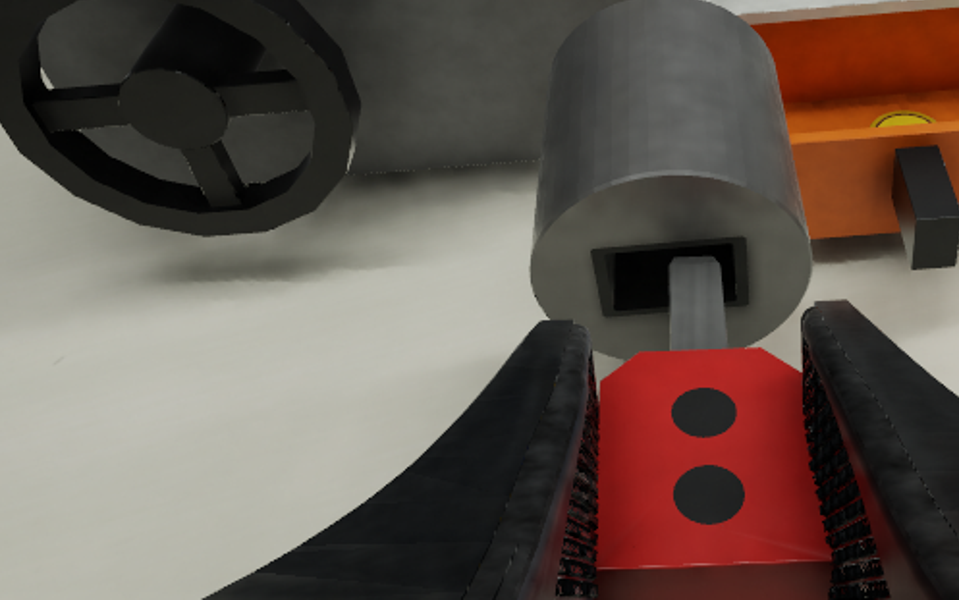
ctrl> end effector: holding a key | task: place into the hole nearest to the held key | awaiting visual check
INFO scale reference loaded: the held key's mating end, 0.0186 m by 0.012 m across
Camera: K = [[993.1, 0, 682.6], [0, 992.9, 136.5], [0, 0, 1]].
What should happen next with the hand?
Swing the key's tail end 8 degrees farther from the camera, pivoting on its leading end. Roll it 3 degrees counterclockwise, as seen from its tail end. Shift the key 4 mm left and 6 mm farther from the camera. Then slide it straight in.
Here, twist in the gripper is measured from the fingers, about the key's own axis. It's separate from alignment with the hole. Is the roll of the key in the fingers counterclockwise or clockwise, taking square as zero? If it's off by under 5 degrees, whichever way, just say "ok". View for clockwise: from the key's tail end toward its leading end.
ok
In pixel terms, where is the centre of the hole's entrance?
x=672, y=278
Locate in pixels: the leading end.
x=693, y=258
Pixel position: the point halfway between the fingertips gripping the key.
x=700, y=380
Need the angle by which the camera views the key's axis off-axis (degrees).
39
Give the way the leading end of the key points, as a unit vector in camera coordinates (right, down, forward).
[-0.03, -0.53, 0.85]
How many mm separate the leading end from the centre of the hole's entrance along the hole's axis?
2 mm
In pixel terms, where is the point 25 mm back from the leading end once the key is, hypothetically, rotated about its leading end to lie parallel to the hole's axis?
x=703, y=392
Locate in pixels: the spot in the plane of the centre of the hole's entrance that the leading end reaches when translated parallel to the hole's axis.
x=693, y=251
